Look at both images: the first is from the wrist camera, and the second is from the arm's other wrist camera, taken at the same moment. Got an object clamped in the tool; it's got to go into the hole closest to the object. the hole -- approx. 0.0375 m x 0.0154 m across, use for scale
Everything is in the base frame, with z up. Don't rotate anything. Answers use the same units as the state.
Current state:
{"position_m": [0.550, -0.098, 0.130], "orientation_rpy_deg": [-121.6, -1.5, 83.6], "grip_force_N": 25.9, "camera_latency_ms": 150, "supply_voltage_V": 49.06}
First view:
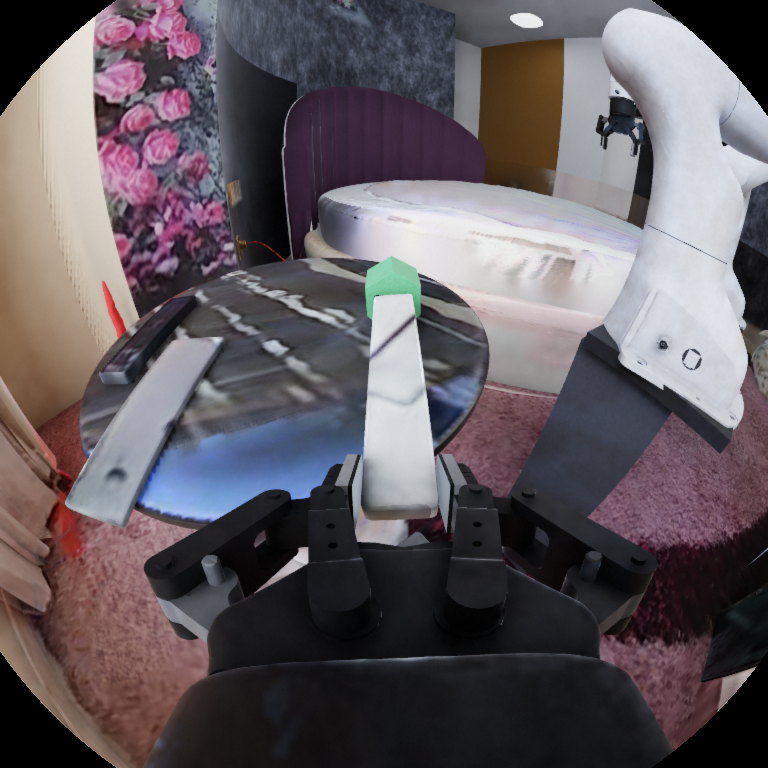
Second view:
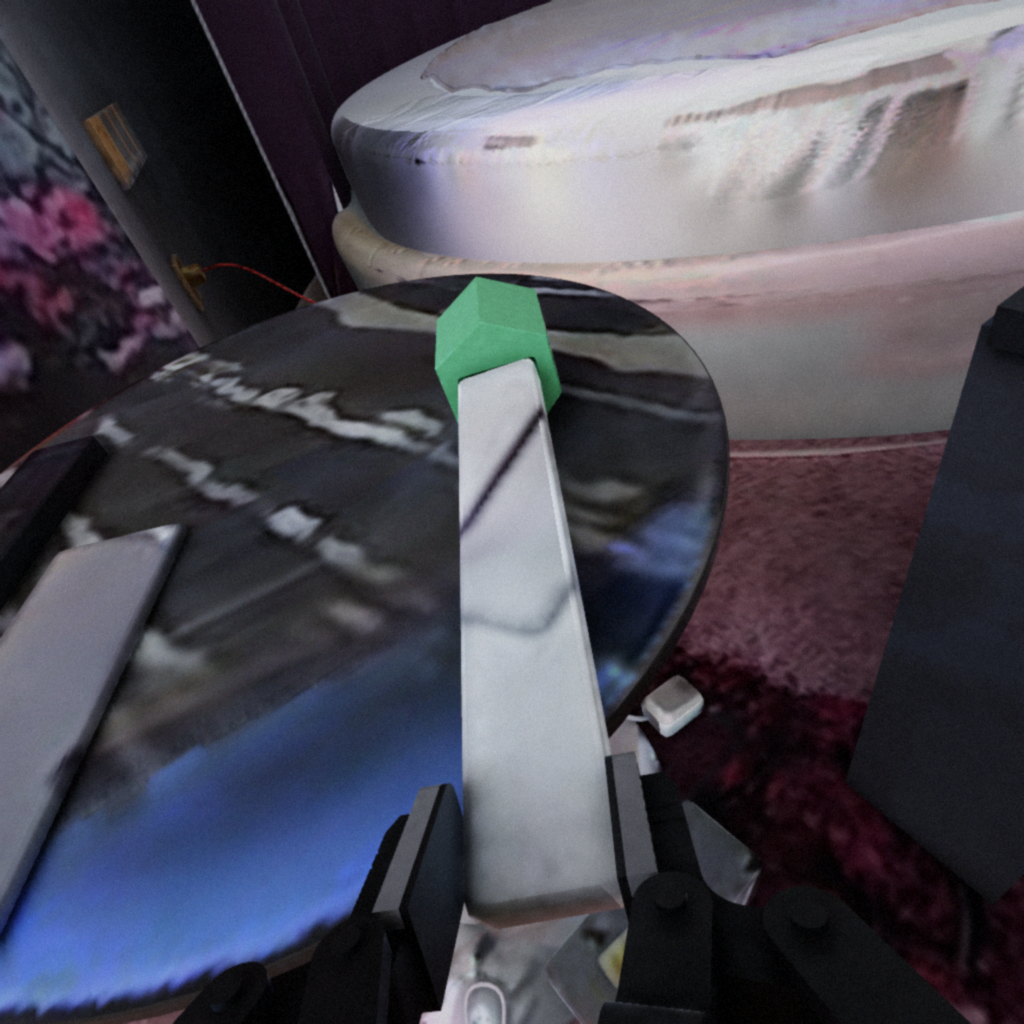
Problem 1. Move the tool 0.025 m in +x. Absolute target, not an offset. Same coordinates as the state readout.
[0.575, -0.098, 0.130]
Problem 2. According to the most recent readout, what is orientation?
[-121.6, -1.5, 83.6]
